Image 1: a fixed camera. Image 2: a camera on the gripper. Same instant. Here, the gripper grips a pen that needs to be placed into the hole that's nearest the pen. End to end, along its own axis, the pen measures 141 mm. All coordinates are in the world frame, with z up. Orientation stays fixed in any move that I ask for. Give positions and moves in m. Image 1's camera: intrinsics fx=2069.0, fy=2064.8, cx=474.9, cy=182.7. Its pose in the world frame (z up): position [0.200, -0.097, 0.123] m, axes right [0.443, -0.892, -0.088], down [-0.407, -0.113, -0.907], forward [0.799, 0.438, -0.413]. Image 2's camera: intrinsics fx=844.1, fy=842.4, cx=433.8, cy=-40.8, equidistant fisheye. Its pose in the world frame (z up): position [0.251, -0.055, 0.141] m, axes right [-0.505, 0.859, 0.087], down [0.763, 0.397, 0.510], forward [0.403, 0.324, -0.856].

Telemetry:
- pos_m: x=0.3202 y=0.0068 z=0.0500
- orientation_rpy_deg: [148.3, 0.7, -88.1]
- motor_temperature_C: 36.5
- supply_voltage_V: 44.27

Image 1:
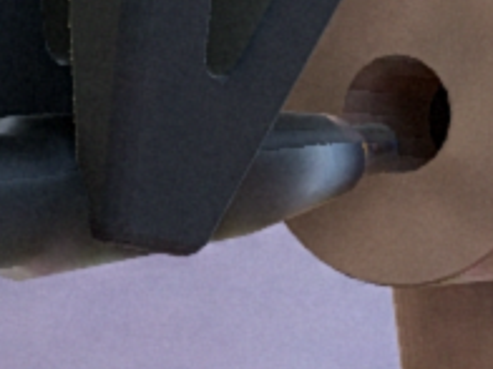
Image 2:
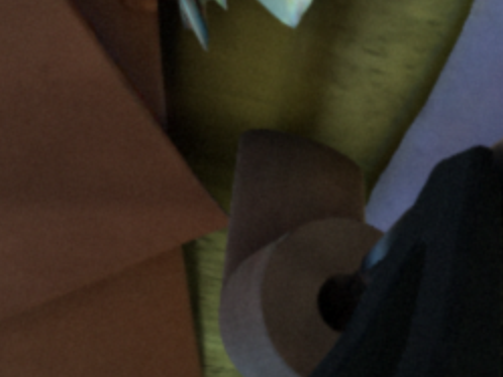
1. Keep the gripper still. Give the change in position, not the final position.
x=0.0000 y=0.0000 z=0.0000

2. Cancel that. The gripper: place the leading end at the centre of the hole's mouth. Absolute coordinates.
x=0.3241 y=0.0062 z=0.0525
